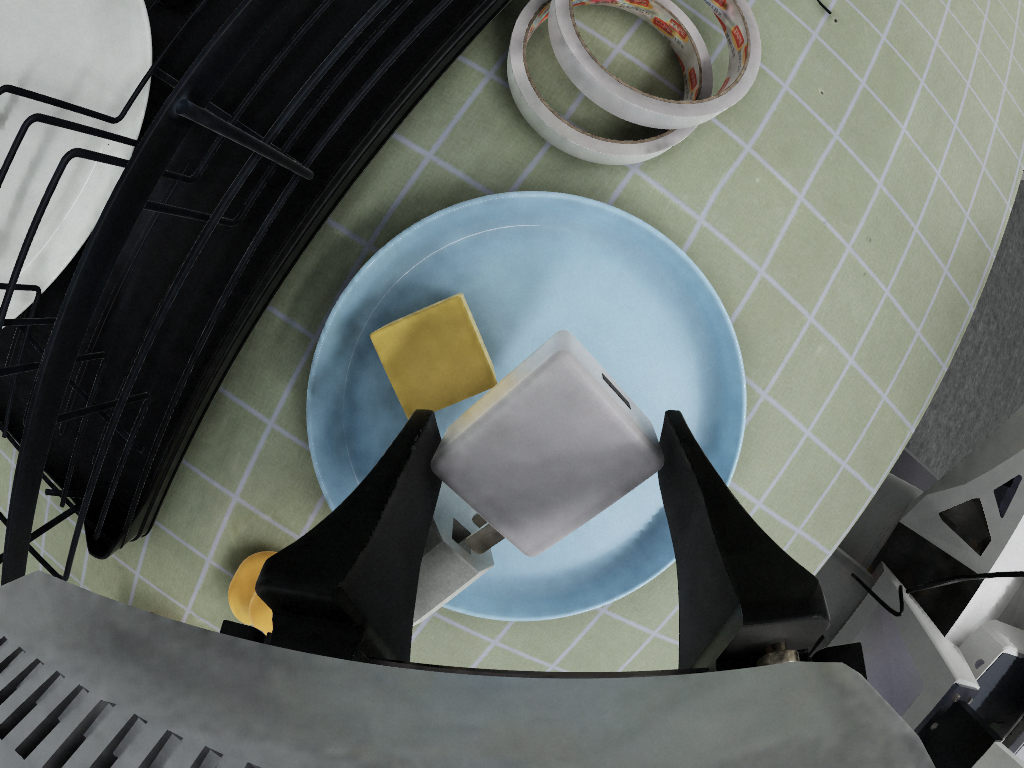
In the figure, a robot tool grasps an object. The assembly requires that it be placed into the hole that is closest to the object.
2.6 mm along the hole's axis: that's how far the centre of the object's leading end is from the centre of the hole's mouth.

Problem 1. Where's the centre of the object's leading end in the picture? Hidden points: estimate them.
(474, 536)
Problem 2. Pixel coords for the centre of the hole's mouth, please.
(461, 535)
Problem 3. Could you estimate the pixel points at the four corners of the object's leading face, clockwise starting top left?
(470, 517), (485, 530), (478, 555), (462, 542)
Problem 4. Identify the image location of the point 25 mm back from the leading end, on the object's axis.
(530, 496)
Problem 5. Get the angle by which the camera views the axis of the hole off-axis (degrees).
70
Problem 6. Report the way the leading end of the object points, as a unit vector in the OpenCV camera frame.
[-0.72, 0.62, 0.31]
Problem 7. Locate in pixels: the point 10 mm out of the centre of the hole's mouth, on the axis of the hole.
(483, 517)
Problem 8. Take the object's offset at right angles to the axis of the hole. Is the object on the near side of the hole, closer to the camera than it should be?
No
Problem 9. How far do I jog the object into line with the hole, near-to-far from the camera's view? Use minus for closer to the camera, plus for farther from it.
-1.8 mm
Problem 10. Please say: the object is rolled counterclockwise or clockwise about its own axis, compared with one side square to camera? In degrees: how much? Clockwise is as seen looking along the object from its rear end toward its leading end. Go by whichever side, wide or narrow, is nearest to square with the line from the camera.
23° counterclockwise
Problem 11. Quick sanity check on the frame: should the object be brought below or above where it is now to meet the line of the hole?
Above
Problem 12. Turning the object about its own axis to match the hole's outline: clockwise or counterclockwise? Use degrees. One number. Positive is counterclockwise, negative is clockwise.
0
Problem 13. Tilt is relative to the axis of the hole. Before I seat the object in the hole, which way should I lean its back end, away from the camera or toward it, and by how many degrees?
Away from the camera, by 13 degrees.
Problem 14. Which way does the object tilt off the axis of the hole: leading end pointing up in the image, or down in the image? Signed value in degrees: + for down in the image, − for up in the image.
-4
